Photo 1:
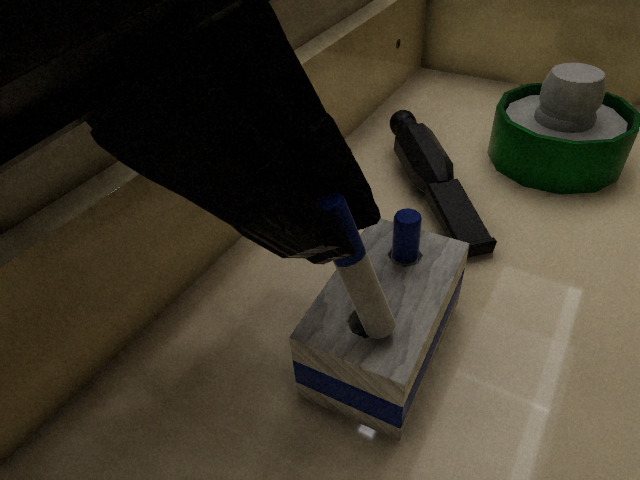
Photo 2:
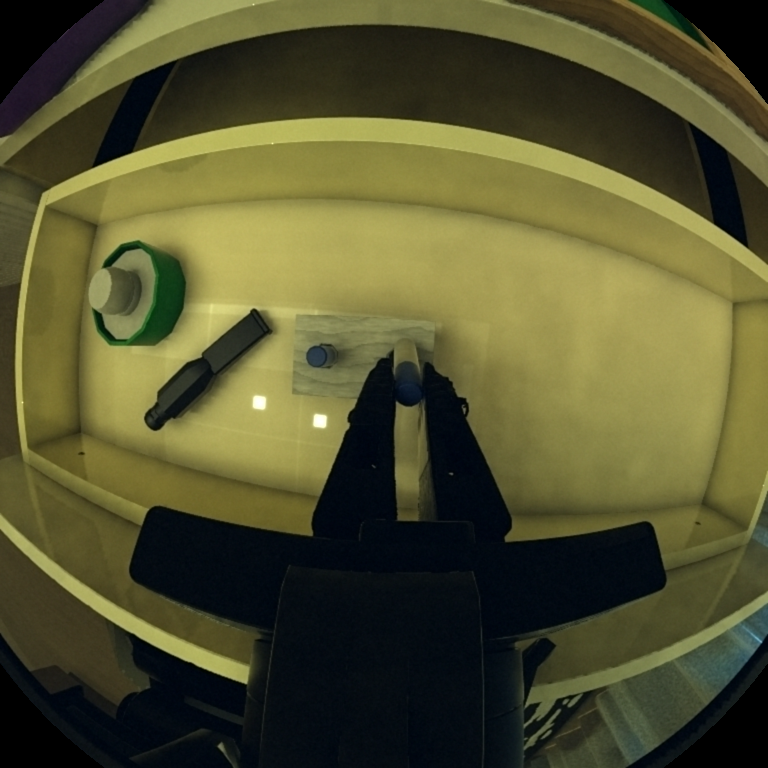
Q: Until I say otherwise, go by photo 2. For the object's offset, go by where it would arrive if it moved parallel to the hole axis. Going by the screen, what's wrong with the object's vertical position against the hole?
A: It's high
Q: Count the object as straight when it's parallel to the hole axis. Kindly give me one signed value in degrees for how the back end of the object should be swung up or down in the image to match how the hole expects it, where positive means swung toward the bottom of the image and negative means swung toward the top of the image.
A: -20°
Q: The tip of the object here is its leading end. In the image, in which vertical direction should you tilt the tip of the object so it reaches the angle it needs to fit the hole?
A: Down
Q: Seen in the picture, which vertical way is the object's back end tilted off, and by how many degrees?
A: Down, 20°
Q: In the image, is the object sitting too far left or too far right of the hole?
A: Right
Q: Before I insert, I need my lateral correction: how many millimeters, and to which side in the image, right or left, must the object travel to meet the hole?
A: 2.6 mm, left
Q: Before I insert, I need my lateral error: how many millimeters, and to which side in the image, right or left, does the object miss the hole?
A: 2.6 mm, right
